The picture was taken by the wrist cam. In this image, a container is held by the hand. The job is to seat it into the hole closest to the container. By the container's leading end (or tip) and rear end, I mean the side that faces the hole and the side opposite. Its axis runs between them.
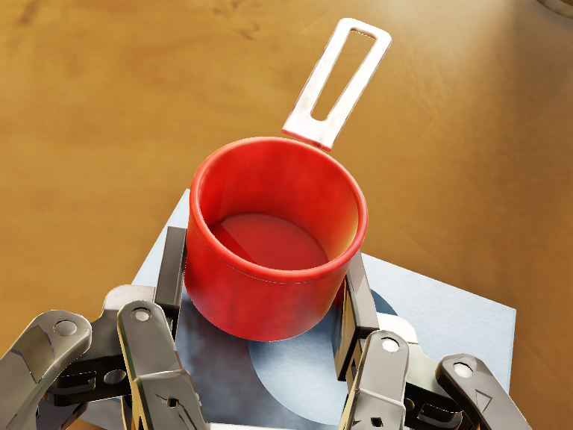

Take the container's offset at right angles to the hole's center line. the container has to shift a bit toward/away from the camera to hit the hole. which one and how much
toward, 7 mm

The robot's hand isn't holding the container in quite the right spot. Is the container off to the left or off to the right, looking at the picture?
It's off to the left.

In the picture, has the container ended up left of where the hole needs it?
Yes

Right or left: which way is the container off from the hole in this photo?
It's off to the left.
